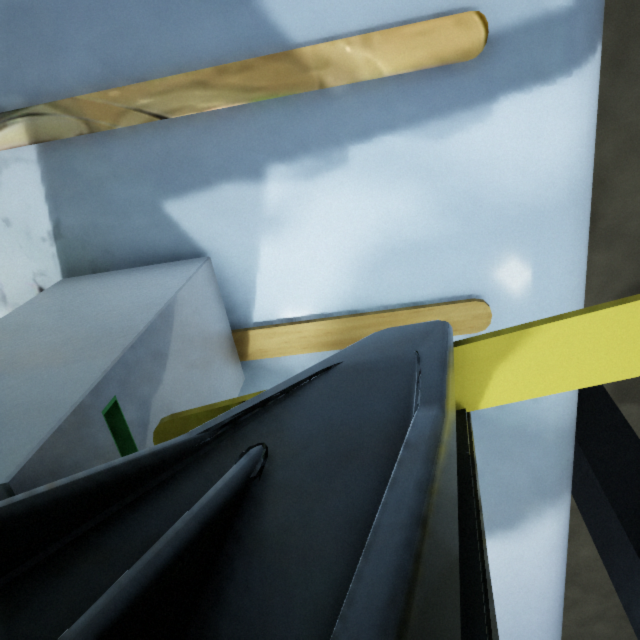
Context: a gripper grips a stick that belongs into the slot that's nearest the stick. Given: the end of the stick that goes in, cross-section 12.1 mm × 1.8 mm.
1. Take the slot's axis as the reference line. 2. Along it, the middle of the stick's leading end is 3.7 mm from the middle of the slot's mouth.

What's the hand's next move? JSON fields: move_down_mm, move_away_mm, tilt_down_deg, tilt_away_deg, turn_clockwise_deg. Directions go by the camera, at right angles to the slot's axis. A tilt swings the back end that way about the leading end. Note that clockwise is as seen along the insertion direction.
{"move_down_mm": -1.8, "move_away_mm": -5.1, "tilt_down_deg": 7, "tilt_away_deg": 4, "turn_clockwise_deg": 1}
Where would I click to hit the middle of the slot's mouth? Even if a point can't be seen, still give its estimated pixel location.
(124, 441)
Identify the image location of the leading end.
(158, 448)
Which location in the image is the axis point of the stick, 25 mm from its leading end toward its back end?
(283, 419)
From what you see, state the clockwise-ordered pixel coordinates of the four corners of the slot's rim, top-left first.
(116, 399), (143, 465), (133, 482), (103, 415)
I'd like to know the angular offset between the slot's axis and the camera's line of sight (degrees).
59
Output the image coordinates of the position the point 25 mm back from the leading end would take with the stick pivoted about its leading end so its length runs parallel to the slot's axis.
(288, 436)
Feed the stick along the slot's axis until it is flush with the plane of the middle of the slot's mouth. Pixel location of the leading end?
(140, 450)
